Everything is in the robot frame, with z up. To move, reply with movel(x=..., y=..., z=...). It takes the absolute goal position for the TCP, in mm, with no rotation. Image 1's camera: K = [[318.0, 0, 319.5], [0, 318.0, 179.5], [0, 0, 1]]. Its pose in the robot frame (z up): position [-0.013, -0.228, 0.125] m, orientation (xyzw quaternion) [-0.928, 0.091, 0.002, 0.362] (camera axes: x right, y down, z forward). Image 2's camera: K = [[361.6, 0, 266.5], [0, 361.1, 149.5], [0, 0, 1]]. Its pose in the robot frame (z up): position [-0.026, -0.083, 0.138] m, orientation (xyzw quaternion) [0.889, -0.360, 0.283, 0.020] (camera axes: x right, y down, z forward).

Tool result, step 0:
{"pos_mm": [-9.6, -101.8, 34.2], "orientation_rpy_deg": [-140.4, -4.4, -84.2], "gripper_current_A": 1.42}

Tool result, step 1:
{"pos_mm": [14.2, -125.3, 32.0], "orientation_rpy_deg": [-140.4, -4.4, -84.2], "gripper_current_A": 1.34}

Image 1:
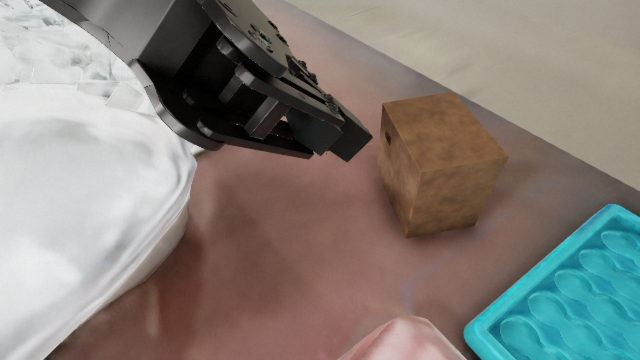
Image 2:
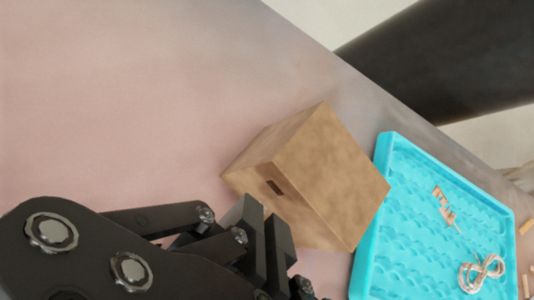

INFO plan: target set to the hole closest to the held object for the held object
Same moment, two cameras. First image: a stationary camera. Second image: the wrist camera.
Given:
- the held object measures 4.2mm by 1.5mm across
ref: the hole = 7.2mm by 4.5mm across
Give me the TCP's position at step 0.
[-9.6, -101.8, 34.2]
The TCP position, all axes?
[14.2, -125.3, 32.0]
